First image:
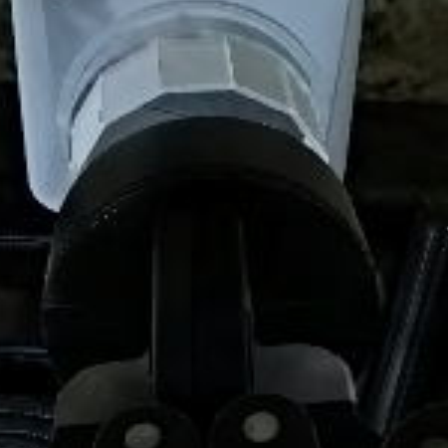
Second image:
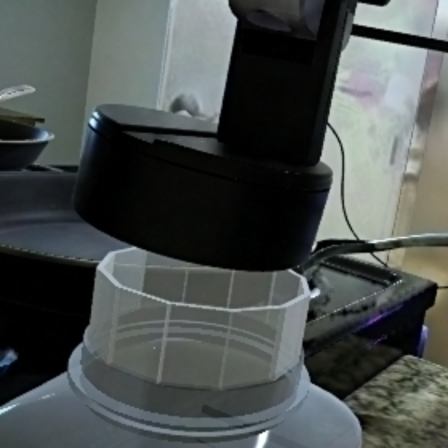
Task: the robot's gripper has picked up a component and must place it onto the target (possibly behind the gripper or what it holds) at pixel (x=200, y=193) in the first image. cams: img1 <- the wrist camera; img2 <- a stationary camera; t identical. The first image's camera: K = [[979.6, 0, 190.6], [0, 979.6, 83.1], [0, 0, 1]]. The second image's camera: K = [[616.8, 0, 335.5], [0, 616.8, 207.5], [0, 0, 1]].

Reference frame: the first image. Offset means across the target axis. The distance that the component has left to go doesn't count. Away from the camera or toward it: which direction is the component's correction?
Toward the camera.
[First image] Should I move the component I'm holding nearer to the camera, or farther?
I should move it nearer.
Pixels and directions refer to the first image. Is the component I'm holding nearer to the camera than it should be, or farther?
It's farther than it should be.
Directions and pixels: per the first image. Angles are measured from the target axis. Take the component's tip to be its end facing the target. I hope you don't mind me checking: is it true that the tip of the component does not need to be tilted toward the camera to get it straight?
No
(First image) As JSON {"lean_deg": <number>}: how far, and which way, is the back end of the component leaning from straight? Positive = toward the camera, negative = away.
{"lean_deg": 7}
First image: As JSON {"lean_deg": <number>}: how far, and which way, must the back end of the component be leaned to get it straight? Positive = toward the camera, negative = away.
{"lean_deg": -7}
